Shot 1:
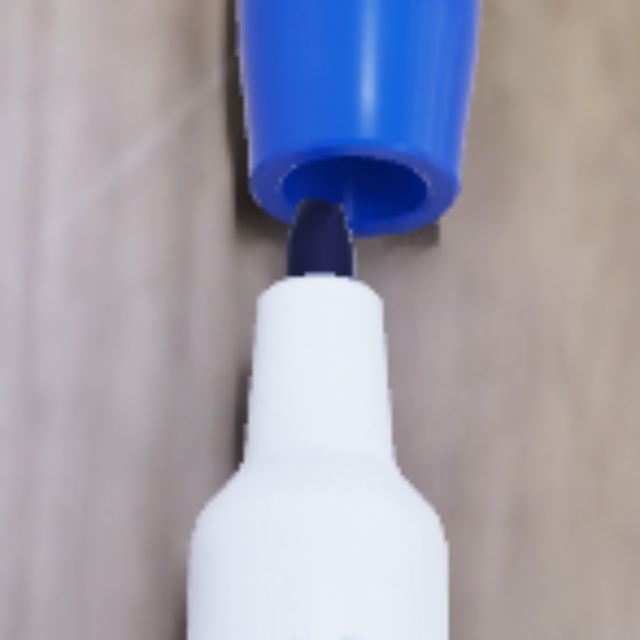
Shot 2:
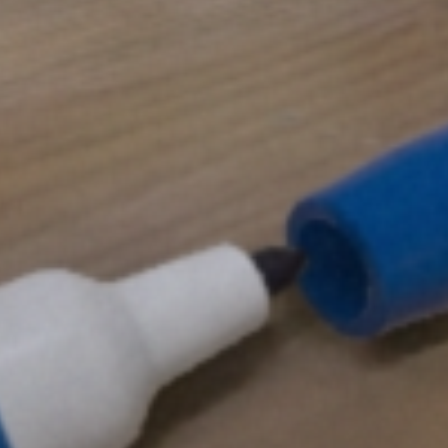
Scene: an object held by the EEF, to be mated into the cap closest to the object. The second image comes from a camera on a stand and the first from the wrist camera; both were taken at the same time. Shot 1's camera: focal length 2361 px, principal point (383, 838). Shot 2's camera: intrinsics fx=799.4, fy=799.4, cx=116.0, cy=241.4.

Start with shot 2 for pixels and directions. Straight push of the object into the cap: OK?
No. Shift the object 2.2 mm down in the image and 2.1 mm closer to the camera. Then guide it straight in.
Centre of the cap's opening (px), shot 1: (354, 192)
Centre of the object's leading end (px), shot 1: (312, 190)
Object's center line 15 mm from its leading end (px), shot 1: (311, 386)
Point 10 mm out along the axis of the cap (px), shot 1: (351, 321)
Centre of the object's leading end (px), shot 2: (310, 254)
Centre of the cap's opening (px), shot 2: (330, 269)
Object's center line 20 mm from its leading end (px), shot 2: (142, 333)
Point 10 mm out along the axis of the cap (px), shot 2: (246, 307)
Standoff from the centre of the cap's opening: 0.0 mm
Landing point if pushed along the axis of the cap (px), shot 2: (311, 254)
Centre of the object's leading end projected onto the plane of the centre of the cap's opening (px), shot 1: (312, 190)
